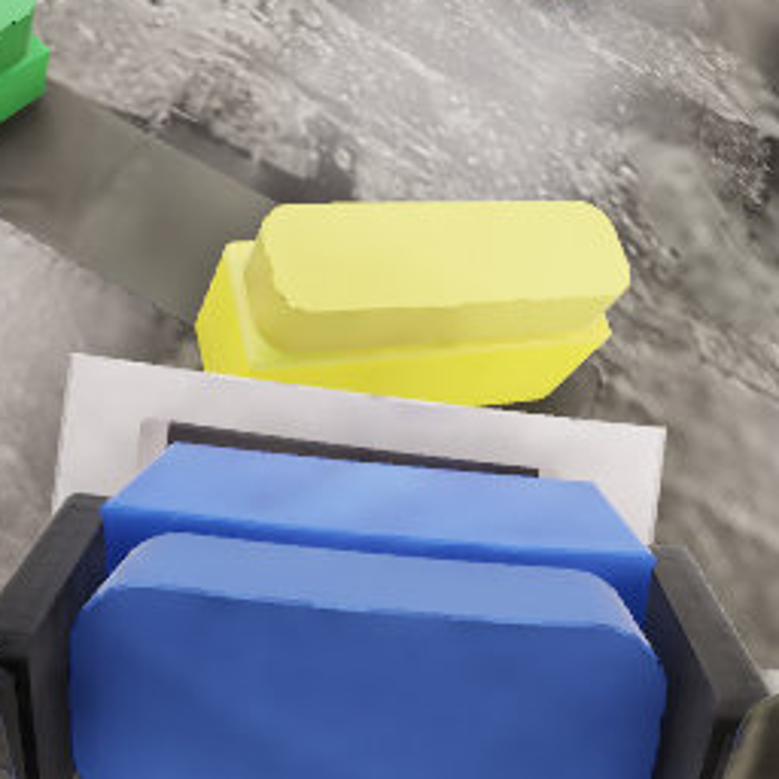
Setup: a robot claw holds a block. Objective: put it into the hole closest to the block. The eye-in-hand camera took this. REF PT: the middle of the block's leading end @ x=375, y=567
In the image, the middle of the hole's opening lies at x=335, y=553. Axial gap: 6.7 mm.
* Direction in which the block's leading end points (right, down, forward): [-0.06, -0.03, 1.00]
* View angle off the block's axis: 18°
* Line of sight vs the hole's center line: 8°
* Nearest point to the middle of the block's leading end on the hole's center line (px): x=333, y=559
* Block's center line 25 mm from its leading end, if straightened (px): x=371, y=596
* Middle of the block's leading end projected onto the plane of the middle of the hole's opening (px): x=375, y=560
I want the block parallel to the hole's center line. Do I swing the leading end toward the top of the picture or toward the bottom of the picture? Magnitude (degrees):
9° down
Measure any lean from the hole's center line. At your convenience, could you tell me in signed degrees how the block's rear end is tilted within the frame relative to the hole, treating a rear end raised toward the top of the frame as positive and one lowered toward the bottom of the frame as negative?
-9°
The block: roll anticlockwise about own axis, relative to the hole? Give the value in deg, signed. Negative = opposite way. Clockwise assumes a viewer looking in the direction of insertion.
2
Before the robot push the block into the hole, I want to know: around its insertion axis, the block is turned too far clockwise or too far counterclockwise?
Too far counterclockwise
